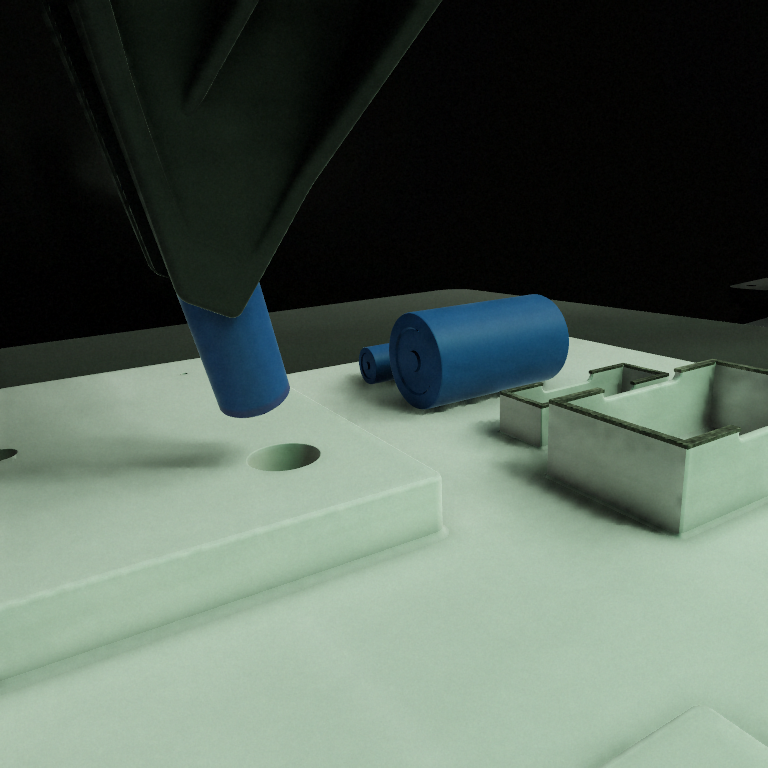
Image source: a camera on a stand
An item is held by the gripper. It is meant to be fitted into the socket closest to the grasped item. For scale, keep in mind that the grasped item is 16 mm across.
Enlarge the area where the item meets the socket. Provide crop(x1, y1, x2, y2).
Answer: crop(130, 260, 400, 530)
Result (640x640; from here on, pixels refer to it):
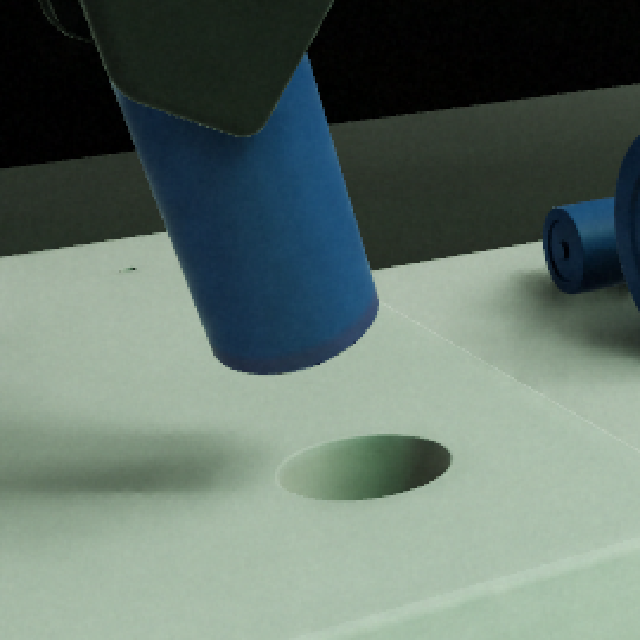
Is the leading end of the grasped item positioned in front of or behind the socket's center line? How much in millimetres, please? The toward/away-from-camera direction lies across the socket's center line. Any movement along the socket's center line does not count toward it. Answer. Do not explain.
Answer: in front, 3 mm
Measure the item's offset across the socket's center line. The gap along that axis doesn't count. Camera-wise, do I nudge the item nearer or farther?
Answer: farther
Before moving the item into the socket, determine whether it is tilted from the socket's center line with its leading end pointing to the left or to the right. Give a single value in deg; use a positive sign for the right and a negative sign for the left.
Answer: +10
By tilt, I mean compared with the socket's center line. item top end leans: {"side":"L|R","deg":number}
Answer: {"side":"L","deg":10}
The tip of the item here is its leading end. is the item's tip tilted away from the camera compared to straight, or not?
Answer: yes
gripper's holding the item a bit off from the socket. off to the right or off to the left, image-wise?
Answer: to the left
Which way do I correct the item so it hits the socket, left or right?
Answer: right
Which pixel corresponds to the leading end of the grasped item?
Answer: [296, 325]
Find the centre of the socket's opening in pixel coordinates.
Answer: [364, 464]
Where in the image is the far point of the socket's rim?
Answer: [360, 435]
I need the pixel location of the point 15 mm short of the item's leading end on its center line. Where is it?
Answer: [250, 187]
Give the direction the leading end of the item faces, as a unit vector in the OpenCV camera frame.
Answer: [0.16, 0.81, 0.56]
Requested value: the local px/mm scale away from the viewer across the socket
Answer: 3.7
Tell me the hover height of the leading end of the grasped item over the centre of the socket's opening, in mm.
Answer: 16 mm
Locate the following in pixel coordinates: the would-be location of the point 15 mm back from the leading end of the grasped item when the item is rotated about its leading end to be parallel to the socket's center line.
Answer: [280, 166]
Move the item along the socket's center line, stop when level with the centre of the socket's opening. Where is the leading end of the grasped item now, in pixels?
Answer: [313, 482]
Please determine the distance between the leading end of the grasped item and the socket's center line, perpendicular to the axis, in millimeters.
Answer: 6 mm
